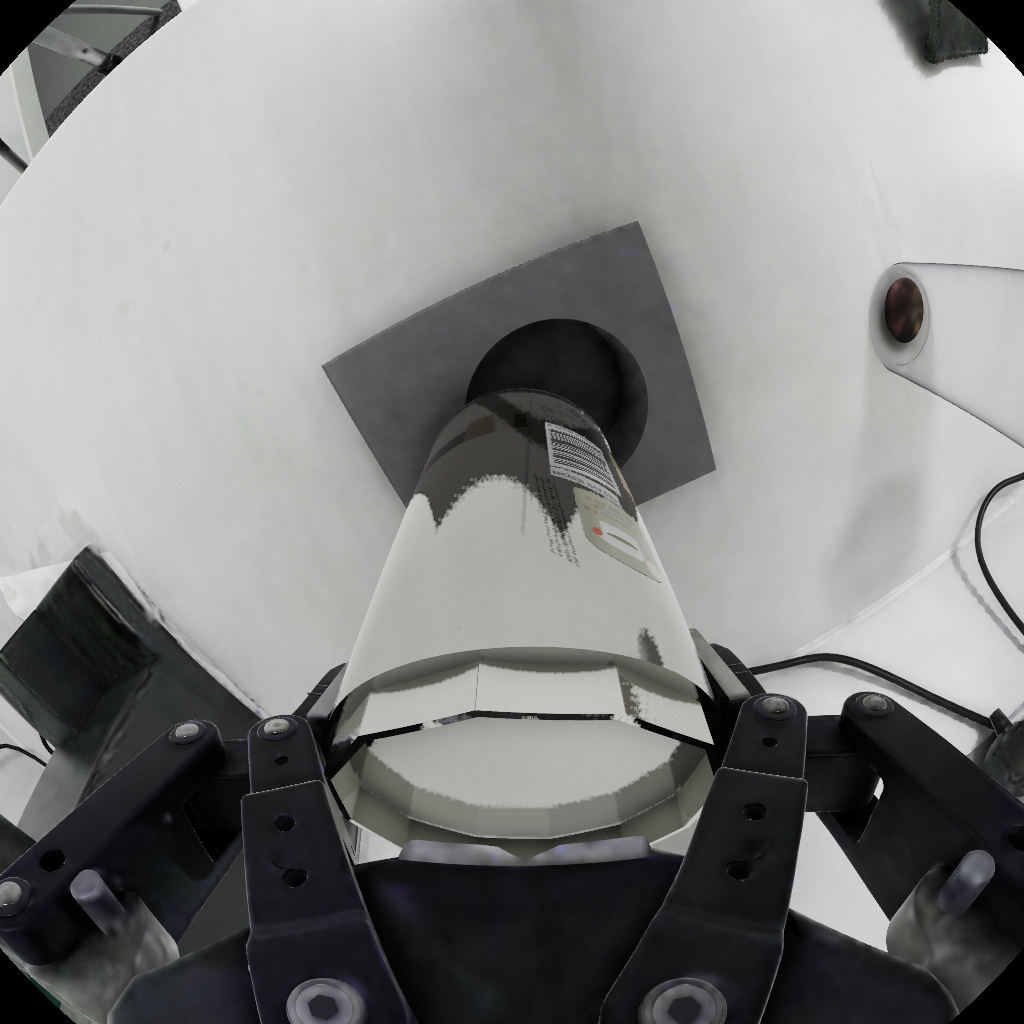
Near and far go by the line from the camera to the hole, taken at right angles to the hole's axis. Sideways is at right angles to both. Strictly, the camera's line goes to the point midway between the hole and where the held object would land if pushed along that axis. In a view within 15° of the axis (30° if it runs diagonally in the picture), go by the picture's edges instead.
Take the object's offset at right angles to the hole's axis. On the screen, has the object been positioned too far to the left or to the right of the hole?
It has been positioned too far to the left.
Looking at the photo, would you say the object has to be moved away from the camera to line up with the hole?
No
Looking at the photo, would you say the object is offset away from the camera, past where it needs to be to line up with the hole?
Yes
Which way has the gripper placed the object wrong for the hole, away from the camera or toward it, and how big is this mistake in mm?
Away from the camera, 16.1 mm.
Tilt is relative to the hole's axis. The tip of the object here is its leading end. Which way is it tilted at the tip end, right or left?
right
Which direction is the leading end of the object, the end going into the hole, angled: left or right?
right
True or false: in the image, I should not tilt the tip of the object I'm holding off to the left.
False
